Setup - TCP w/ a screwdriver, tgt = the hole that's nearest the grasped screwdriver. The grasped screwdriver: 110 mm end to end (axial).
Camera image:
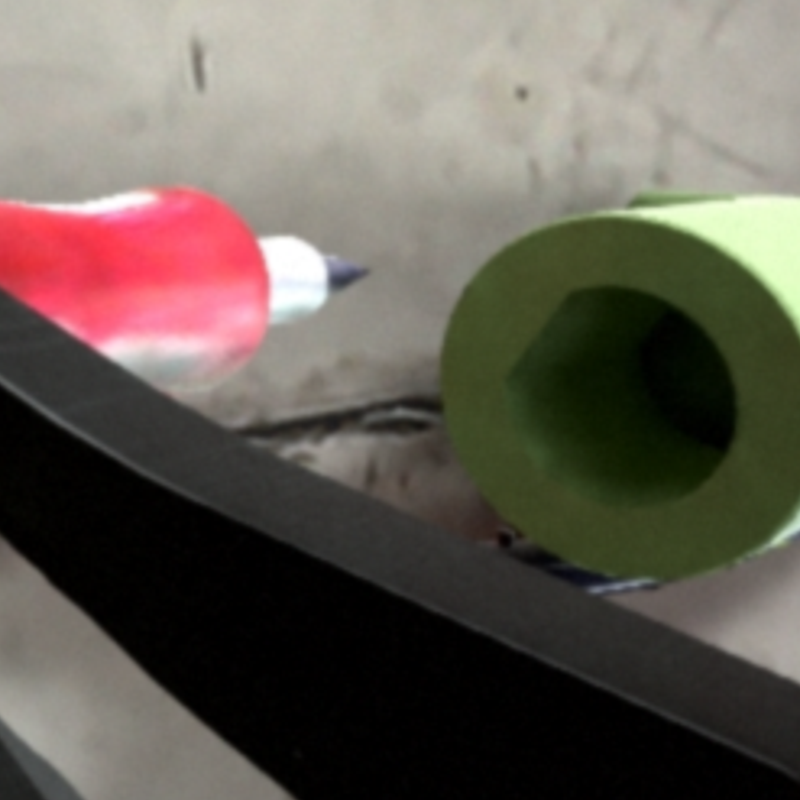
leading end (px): (371, 271)
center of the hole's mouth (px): (613, 396)
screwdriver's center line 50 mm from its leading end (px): (46, 301)
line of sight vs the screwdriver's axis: 29°
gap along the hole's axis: 10.1 mm
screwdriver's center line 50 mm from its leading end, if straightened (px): (46, 314)
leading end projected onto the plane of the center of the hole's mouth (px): (420, 265)

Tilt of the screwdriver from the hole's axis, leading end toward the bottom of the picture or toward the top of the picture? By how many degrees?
down, 1°

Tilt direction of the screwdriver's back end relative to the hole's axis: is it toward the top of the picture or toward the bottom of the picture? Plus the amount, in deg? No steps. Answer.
up, 1°

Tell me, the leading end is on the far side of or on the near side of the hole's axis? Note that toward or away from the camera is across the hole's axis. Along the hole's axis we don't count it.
far side

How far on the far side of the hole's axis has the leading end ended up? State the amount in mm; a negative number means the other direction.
15.4
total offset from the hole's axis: 22.5 mm
